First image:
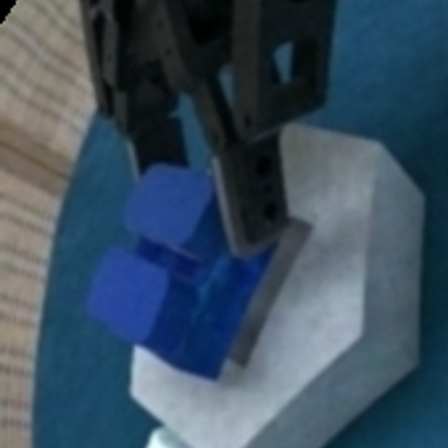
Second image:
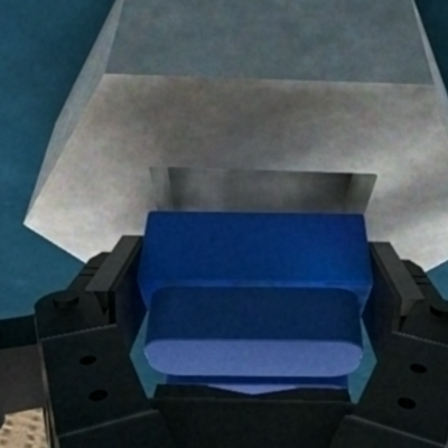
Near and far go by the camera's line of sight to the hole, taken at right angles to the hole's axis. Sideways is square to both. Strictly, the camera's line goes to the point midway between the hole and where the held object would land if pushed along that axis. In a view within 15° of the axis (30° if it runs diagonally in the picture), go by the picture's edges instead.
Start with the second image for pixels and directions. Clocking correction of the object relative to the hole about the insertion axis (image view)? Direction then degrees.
CW 2 deg
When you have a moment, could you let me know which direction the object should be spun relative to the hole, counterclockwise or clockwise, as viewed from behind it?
Clockwise
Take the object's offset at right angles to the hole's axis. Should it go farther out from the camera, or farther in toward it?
Farther in toward the camera, 6.3 mm.
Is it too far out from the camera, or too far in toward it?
Too far out from the camera, 6.3 mm.
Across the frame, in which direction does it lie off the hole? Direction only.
left
